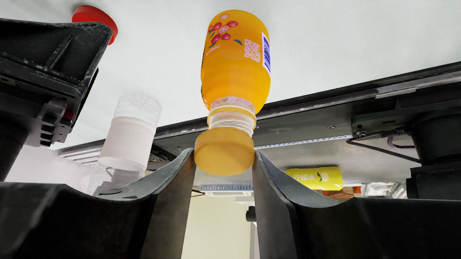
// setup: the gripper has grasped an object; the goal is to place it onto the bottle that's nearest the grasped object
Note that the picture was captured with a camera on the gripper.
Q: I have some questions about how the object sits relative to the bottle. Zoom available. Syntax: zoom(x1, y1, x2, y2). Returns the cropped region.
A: zoom(160, 80, 290, 210)
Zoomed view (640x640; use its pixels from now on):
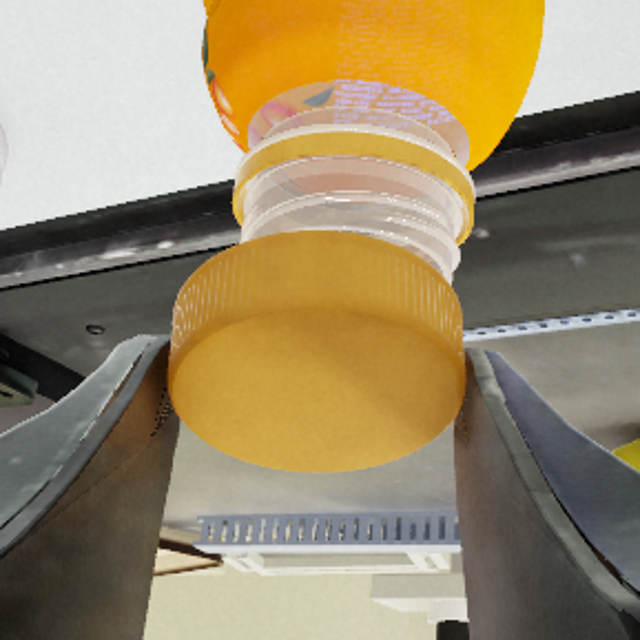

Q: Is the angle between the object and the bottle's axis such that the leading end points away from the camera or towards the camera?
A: Away

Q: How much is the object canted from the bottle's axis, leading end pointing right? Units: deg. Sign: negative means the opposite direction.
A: -4

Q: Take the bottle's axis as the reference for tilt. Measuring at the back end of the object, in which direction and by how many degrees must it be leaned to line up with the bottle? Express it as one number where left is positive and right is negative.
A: +4°

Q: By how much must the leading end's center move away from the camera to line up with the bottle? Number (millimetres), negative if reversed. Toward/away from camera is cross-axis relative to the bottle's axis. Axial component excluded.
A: 17.1

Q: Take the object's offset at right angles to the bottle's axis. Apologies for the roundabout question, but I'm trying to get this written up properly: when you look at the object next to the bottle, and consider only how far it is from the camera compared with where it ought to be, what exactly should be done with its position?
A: Move it farther from the camera
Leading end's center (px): (318, 327)
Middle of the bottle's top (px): (347, 276)
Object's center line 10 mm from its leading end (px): (317, 388)
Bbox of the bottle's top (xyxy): [244, 227, 452, 318]
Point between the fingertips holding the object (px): (318, 335)
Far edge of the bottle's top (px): (342, 318)
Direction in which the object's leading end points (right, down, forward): [-0.01, -0.74, 0.68]
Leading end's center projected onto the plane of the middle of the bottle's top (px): (328, 224)
